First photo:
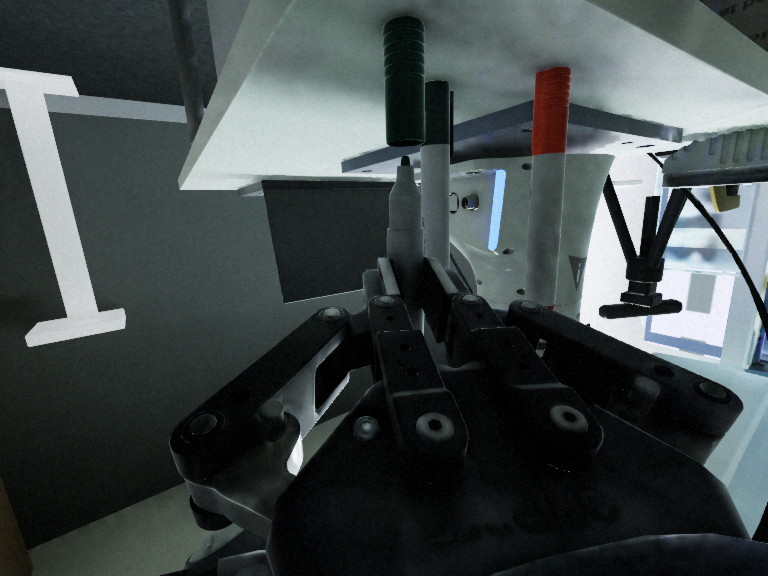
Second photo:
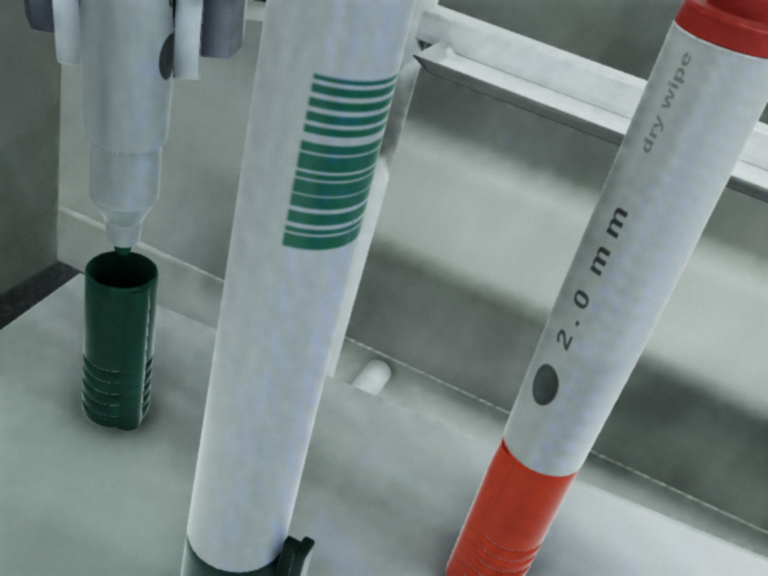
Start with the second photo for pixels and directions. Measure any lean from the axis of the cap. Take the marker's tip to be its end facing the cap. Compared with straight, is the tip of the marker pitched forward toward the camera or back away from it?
The tip is pitched back away from the camera.
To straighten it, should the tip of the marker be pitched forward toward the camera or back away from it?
The tip should be pitched forward toward the camera.
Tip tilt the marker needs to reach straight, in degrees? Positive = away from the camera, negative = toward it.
-3°
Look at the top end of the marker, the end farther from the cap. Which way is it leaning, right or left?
Left
